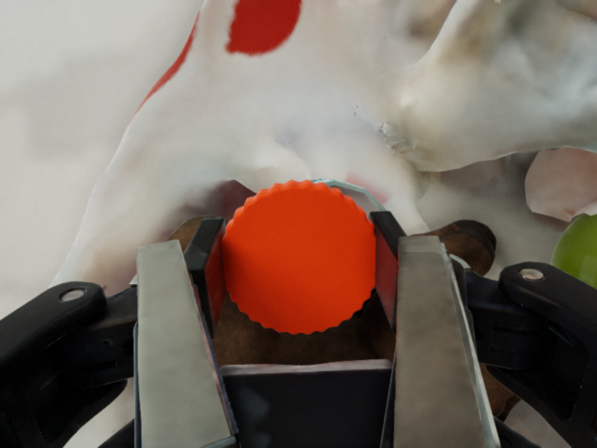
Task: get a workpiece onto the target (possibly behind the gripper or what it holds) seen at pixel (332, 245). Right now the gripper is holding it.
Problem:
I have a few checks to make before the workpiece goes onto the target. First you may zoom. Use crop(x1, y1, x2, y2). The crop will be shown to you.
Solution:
crop(210, 70, 520, 380)
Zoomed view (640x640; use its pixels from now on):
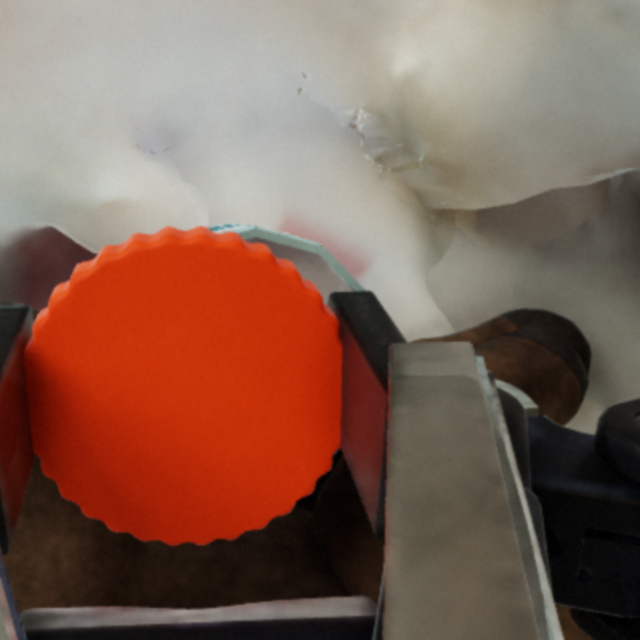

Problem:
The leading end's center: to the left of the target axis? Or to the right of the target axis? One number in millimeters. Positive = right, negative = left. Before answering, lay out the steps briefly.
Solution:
Leading end at (185, 382), target at (252, 362)
Gap along the axis ≈ 8.7 mm
Pushed straight on, it lands at (184, 368)
Its miss has a component of 67.7 px left
Scale that way ≈ 5.82 px/mm
Offset = 67.7 / 5.82 = 11.6 mm
So: -11.6

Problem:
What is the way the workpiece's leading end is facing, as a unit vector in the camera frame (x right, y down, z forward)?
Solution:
[-0.02, -0.30, 0.95]

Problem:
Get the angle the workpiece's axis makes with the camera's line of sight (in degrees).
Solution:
22

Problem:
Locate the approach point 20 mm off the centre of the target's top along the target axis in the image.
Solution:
(266, 397)

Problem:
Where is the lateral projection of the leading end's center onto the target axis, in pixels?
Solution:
(258, 376)
